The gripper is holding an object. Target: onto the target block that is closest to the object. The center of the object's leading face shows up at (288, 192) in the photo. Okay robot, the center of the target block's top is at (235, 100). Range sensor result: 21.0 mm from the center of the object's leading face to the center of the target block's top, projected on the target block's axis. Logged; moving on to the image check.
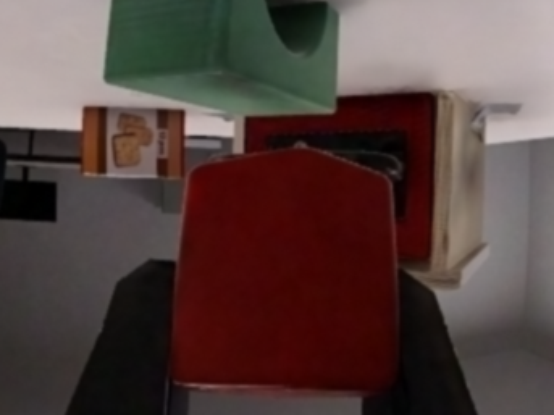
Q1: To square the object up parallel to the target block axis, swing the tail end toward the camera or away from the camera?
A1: away
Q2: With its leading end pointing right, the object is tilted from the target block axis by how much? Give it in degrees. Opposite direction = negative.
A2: +2
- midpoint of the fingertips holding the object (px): (284, 301)
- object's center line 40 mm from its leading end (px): (282, 389)
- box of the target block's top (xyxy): [100, 72, 337, 117]
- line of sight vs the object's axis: 66 deg
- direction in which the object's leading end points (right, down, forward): [0.02, -0.86, 0.51]
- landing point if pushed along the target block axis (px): (290, 92)
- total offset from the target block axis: 19.0 mm
